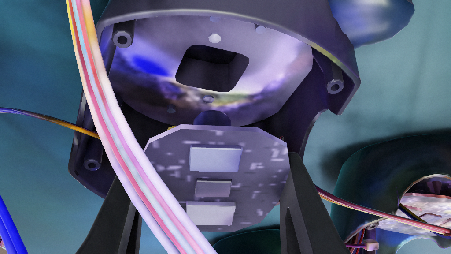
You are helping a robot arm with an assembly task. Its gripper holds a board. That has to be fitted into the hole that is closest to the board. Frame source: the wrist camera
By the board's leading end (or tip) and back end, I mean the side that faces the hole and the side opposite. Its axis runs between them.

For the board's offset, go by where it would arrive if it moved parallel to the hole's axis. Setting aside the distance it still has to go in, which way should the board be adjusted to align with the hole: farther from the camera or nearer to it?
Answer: Nearer
